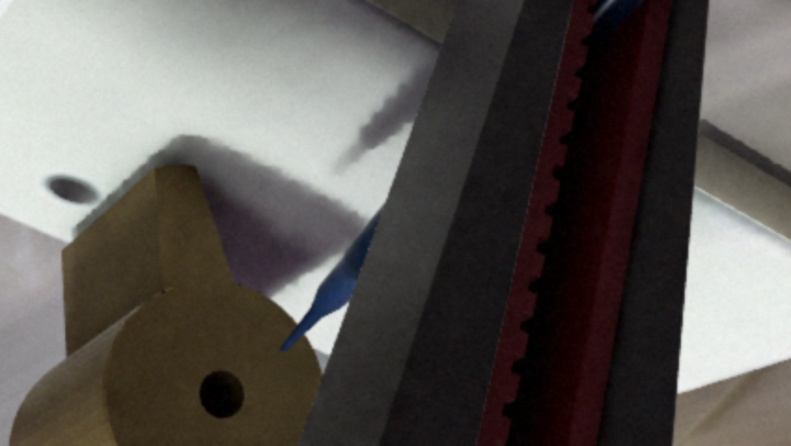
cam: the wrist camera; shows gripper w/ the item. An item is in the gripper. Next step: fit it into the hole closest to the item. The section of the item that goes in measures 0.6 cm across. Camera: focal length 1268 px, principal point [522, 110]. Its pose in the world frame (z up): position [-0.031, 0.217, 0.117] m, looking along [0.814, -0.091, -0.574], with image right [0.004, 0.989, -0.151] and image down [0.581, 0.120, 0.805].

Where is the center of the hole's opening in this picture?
[222, 394]
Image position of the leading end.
[282, 349]
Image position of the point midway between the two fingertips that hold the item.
[575, 19]
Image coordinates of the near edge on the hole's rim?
[201, 405]
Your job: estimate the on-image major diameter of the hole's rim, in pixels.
49
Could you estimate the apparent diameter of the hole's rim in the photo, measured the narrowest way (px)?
44
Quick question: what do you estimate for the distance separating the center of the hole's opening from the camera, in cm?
20.9 cm
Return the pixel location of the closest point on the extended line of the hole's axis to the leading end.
[253, 377]
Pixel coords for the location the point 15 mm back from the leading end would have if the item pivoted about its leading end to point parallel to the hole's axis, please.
[330, 323]
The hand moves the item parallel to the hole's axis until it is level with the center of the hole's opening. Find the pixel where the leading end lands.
[251, 366]
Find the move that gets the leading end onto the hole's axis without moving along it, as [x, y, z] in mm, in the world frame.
[-2.1, -2.7, 6.0]
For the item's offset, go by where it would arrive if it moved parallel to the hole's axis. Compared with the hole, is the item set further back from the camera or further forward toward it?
Further back
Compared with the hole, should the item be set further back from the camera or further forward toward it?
Further forward
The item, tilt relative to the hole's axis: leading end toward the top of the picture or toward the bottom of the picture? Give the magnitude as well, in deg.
12° down
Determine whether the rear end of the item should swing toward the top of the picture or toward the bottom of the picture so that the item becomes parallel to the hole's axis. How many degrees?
12° down
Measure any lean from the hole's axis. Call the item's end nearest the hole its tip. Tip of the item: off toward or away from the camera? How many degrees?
Toward, 5°
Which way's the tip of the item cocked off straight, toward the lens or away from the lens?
Toward
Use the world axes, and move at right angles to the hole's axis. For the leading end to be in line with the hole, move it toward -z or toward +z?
+z
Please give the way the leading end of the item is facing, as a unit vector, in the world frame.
[0.83, -0.52, 0.21]
